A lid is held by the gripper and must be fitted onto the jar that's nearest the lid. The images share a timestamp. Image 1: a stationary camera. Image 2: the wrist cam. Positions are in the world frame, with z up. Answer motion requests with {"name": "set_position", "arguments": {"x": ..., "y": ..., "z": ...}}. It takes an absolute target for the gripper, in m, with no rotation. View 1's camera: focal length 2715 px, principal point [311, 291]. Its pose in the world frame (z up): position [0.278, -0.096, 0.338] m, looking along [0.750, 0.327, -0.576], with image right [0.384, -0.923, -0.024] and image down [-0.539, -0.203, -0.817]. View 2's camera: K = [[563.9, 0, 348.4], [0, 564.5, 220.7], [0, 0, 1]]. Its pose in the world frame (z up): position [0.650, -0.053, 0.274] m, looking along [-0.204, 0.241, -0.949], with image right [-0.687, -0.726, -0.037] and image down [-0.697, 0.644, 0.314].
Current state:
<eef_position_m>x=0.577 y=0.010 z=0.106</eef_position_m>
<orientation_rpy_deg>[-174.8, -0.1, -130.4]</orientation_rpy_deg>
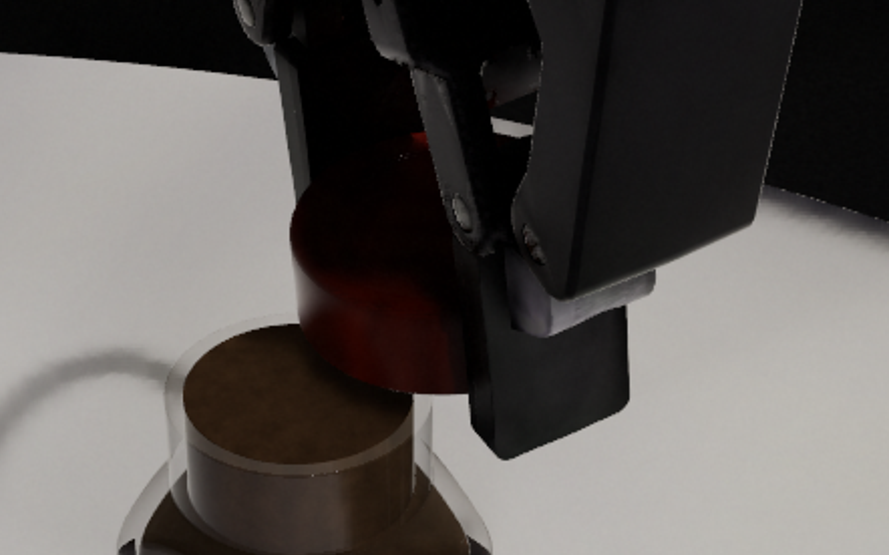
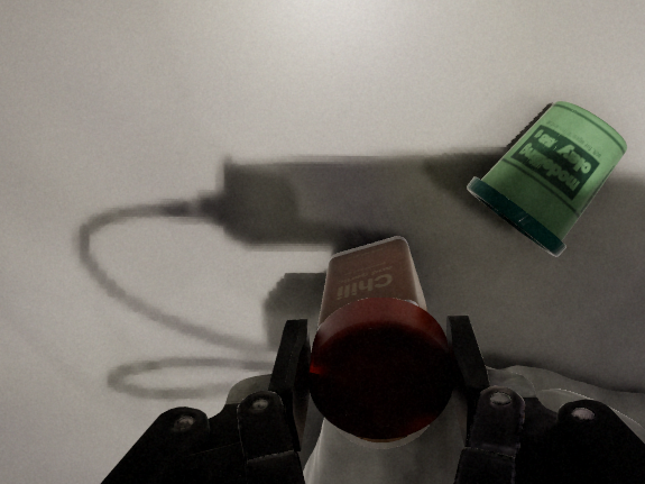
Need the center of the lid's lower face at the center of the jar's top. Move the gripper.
{"name": "set_position", "arguments": {"x": 0.558, "y": 0.026, "z": 0.098}}
